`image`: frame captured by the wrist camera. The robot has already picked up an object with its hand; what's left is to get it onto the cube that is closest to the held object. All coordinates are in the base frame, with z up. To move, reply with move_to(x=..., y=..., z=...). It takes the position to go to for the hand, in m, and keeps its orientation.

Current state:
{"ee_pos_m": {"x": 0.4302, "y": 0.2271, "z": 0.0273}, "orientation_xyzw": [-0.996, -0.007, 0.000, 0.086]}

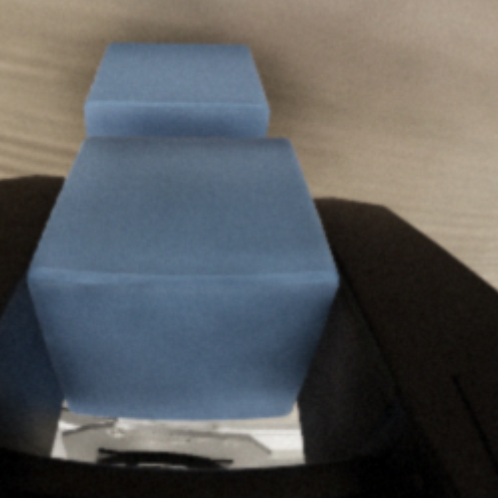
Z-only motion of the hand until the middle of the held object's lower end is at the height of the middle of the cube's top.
move_to(x=0.4302, y=0.2271, z=0.0183)
